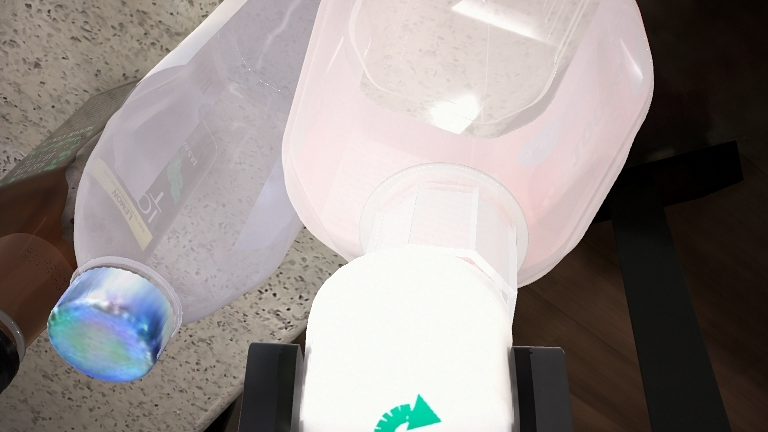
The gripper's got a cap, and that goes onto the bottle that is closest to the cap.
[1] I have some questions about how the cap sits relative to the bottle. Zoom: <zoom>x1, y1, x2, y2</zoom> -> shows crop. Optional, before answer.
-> <zoom>260, 52, 640, 432</zoom>
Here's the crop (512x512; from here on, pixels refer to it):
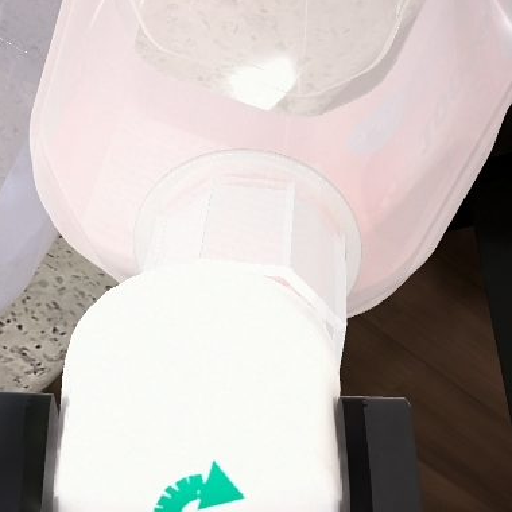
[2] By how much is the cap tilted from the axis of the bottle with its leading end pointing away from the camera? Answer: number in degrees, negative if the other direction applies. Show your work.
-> If it were straight, the cap would be seen about 41° from end-on
It's seen about 41° from end-on
Its rear end leans 41 - 41 = 0°
=> 0
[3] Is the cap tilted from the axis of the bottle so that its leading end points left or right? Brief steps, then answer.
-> Leading end at (200, 373)
20 mm back along its center line: (200, 499)
If it were straight, that would be at (181, 499)
The difference has a component of 19.5 px right
At about 9.55 px/mm, that's 19.5 / 9.55 = 2.0 mm
Its rear end leans asin(2.0 / 20) = 6° that way, so its leading end points left
=> Left
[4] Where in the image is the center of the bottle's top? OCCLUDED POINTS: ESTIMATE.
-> (236, 347)
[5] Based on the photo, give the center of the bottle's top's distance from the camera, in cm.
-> 13.2 cm
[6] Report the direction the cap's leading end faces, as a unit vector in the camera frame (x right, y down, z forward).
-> [0.03, -0.54, 0.84]
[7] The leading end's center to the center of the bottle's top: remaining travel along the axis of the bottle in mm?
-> 5.6 mm
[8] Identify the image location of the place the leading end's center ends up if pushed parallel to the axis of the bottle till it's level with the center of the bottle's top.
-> (205, 344)
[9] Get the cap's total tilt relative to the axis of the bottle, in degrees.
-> 6 degrees
